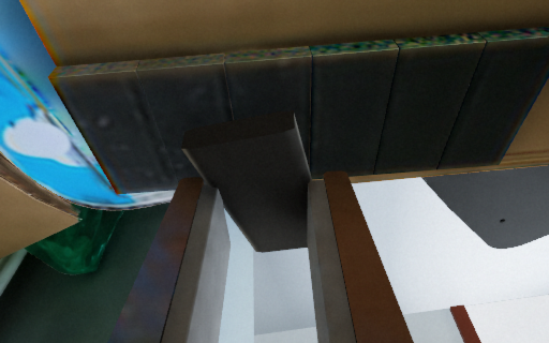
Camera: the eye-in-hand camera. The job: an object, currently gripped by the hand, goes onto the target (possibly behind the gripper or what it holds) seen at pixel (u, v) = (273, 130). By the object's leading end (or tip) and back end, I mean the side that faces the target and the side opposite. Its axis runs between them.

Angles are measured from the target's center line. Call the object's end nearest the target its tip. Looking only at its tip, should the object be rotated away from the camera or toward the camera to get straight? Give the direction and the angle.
Away from the camera, 8°
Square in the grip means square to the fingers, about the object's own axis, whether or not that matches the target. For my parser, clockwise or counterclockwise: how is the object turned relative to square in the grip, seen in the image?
counterclockwise
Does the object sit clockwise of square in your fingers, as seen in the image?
No
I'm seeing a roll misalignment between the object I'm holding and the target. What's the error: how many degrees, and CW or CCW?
11° CCW
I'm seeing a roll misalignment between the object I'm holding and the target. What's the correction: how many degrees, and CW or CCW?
11° CW
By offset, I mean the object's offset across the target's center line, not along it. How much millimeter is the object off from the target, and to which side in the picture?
1.9 mm to the left
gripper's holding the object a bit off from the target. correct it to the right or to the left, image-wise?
to the right
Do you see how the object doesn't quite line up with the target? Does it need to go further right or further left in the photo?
It needs to go further right.
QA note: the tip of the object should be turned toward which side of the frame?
Left
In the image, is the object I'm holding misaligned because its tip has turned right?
Yes
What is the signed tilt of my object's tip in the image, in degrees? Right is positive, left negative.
3°
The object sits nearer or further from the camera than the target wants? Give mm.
Nearer, 2.8 mm.
